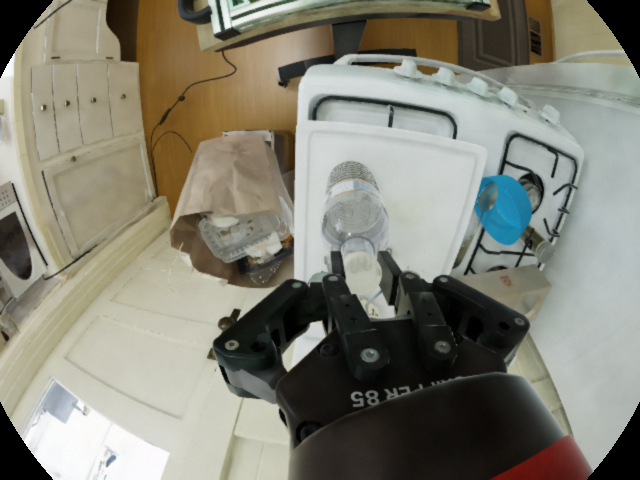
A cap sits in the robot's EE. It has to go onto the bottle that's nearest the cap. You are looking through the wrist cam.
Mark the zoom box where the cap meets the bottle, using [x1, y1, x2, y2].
[300, 230, 400, 330]
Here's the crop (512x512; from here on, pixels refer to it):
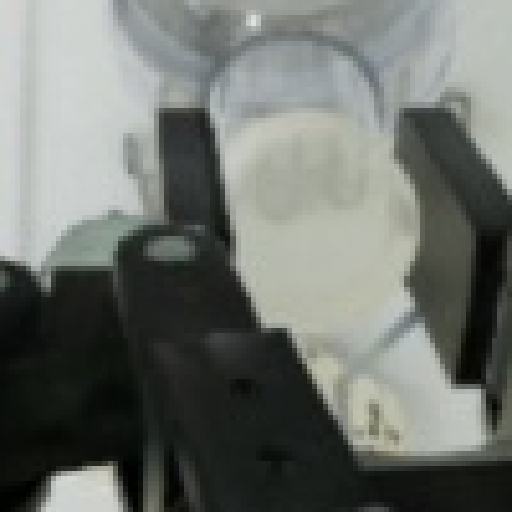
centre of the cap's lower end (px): [301, 209]
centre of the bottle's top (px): [293, 155]
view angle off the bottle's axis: 35.5 degrees
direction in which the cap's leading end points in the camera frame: [-0.01, -0.11, 0.99]
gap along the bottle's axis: 12 mm
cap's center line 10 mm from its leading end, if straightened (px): [305, 257]
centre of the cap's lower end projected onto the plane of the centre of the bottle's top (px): [298, 156]
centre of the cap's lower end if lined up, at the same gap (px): [297, 208]
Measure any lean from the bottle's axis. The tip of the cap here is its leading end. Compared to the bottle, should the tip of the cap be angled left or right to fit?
Right.
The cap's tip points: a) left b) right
a
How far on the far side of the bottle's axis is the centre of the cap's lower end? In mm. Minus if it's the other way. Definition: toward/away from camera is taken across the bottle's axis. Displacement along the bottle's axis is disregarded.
0
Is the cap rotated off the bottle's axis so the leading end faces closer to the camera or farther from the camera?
farther
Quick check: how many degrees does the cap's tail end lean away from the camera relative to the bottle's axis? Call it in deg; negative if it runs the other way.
-23.5
